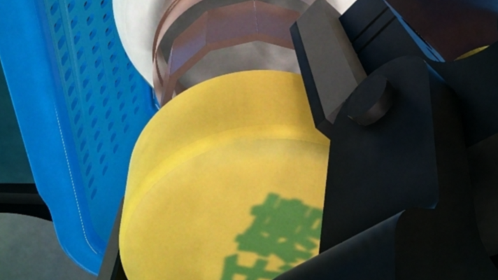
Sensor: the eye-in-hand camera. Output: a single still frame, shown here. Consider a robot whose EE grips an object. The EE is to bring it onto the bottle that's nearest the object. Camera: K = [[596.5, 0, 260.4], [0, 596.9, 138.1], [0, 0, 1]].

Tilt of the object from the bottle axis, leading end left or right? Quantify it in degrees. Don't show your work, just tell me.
1 deg left
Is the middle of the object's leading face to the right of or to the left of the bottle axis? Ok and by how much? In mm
0.3 mm left
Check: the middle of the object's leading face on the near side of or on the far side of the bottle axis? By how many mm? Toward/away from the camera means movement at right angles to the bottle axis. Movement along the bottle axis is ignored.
0.5 mm to the near side
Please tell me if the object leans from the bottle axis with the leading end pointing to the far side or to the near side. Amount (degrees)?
3 deg to the far side
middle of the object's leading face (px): (257, 182)
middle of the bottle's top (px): (253, 118)
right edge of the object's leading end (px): (382, 169)
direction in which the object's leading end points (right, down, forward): [-0.08, -0.56, 0.83]
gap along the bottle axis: 18.4 mm
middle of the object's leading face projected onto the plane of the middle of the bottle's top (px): (251, 116)
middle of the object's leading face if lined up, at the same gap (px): (259, 184)
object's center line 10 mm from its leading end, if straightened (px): (261, 227)
